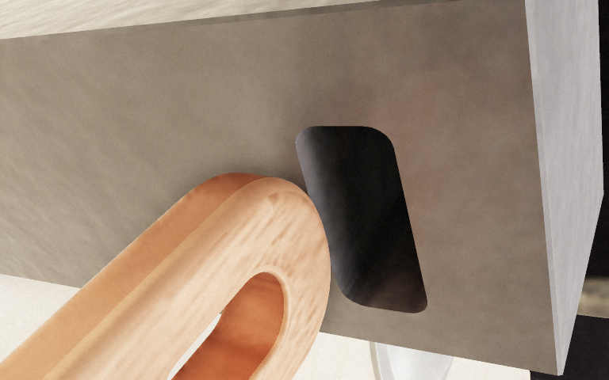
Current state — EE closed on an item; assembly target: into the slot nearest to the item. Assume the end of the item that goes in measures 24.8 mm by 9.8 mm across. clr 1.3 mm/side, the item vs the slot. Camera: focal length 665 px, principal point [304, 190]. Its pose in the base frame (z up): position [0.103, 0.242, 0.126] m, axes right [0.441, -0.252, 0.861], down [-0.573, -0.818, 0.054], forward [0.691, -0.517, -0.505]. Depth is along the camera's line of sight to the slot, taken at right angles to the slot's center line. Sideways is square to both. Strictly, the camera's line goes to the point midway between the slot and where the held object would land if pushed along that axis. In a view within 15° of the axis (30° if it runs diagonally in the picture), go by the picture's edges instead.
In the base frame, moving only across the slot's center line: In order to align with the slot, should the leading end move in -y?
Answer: Yes
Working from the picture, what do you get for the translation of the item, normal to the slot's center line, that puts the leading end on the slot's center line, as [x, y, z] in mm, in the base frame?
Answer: [0.0, -1.7, 7.0]
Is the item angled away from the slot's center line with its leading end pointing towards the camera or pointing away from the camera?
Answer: Towards
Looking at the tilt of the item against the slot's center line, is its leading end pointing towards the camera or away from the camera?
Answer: Towards
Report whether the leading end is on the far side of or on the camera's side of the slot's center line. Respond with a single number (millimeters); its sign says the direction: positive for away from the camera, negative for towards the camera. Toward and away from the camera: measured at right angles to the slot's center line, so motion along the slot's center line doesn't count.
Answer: 3.2
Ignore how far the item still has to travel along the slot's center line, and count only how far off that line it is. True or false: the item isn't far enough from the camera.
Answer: False
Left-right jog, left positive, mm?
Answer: -6.5 mm
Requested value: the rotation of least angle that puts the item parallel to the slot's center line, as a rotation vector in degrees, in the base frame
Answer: [0, 5, 0]
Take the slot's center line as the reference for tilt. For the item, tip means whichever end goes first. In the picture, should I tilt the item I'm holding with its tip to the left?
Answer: Yes
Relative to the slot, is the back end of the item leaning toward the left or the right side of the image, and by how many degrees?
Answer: Toward the left side, 4 degrees
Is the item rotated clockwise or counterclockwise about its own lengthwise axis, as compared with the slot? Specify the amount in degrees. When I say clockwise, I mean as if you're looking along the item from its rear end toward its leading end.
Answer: Clockwise, 1°
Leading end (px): [300, 221]
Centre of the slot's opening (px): [362, 225]
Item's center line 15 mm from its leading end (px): [226, 305]
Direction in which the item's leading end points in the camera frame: [0.52, -0.57, 0.64]
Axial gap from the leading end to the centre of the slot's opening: 2.1 mm
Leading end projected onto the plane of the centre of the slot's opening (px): [307, 210]
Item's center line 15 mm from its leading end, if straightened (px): [236, 307]
